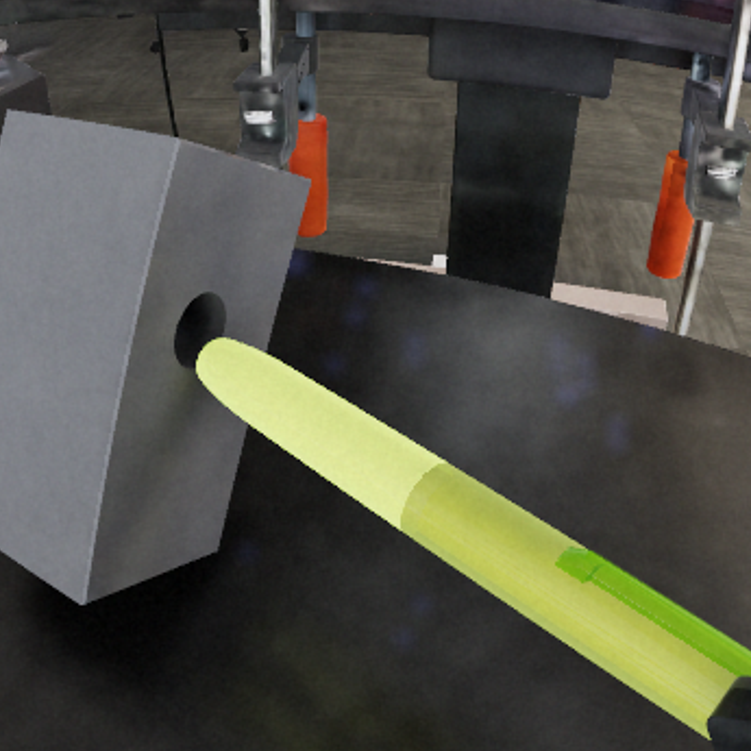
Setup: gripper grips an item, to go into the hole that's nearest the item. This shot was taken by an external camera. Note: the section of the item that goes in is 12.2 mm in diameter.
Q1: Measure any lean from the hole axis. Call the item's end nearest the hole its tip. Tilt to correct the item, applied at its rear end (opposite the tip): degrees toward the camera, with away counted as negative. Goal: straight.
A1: -9°

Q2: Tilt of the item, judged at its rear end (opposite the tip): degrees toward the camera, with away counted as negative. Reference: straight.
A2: 9°

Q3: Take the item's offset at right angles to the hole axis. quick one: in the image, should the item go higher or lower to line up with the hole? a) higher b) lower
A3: a

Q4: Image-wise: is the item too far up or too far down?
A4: Too far down

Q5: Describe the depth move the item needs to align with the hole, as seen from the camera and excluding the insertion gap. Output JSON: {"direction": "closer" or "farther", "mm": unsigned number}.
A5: {"direction": "closer", "mm": 3.8}

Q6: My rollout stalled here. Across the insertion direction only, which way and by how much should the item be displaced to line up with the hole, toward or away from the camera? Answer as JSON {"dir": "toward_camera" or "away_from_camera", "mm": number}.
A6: {"dir": "toward_camera", "mm": 3.8}

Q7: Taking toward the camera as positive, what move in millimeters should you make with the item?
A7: 3.8 mm

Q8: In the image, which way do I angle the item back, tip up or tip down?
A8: Tip down

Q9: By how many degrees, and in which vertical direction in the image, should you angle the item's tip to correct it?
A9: 9° down
